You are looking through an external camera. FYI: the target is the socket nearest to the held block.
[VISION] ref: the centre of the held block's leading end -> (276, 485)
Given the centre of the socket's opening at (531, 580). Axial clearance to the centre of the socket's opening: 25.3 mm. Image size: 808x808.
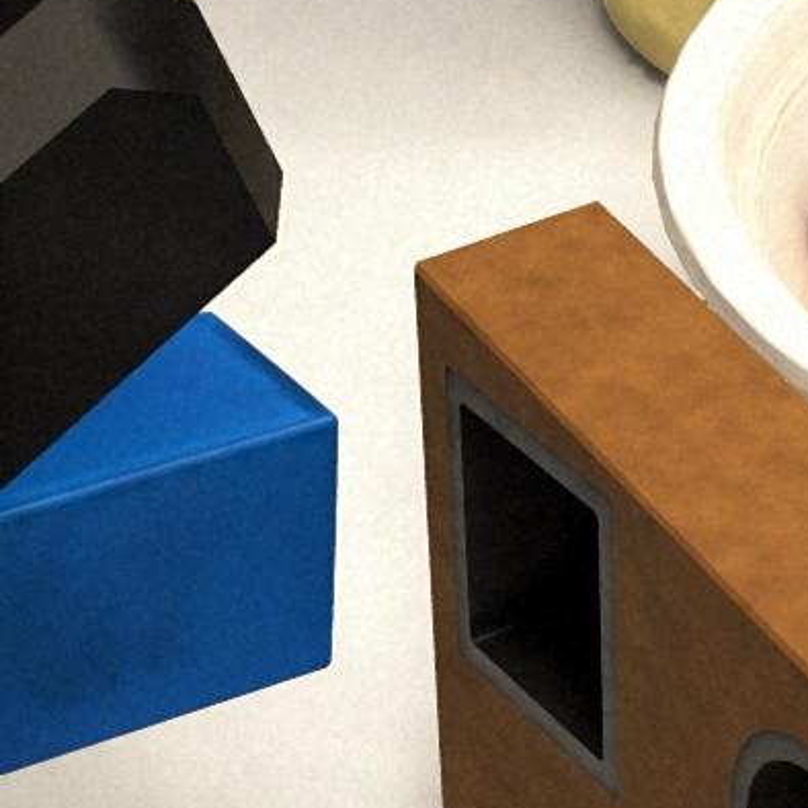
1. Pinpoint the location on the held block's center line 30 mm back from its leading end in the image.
(18, 564)
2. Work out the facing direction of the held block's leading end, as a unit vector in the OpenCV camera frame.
[0.82, -0.26, 0.50]
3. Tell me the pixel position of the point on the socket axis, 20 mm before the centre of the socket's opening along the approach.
(368, 642)
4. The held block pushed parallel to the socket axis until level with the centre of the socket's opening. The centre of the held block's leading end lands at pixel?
(486, 410)
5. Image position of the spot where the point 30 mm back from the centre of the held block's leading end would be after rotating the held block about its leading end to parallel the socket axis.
(15, 579)
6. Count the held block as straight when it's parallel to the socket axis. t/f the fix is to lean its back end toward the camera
false
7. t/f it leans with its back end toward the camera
true
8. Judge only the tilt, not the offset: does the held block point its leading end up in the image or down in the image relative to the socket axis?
Down
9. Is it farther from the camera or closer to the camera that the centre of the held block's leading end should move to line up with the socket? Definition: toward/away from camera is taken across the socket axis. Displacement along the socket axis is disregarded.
Farther
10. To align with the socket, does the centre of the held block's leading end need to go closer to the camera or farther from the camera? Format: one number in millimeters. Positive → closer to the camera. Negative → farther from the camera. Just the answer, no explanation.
-4.9
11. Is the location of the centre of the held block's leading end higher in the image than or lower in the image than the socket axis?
Higher
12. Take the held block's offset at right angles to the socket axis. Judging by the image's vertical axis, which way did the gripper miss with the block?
Up
